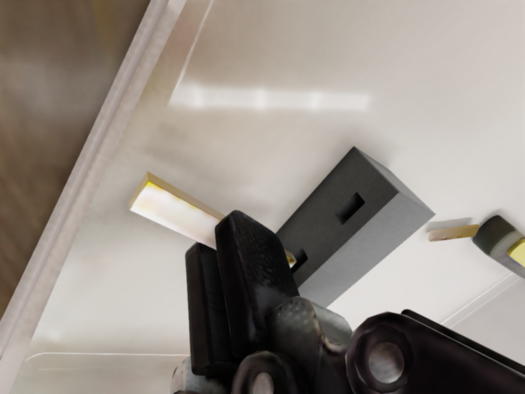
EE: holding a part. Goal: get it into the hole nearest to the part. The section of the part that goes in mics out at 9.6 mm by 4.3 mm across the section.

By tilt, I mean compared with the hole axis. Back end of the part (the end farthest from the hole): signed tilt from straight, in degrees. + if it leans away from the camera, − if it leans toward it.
-4°

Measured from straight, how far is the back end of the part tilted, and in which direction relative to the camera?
4°, toward the camera

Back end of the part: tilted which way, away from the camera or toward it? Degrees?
Toward the camera, 4°

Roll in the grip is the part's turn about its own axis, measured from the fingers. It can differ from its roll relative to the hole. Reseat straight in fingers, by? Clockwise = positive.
+11°

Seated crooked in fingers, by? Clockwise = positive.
-11°

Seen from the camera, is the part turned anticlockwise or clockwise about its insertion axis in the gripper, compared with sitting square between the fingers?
Anticlockwise

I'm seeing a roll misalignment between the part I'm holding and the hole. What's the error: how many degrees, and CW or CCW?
8° CCW

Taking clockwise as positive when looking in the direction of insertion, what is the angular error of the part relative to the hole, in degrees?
-8°

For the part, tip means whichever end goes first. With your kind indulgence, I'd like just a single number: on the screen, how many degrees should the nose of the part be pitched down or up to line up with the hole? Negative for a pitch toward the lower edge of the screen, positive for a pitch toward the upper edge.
+10°

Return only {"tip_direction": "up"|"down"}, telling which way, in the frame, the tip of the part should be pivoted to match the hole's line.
{"tip_direction": "up"}

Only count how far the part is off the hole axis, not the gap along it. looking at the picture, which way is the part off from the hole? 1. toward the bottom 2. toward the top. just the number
1

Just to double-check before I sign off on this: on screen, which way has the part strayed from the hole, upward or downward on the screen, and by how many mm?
Downward, 2.5 mm

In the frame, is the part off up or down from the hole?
down
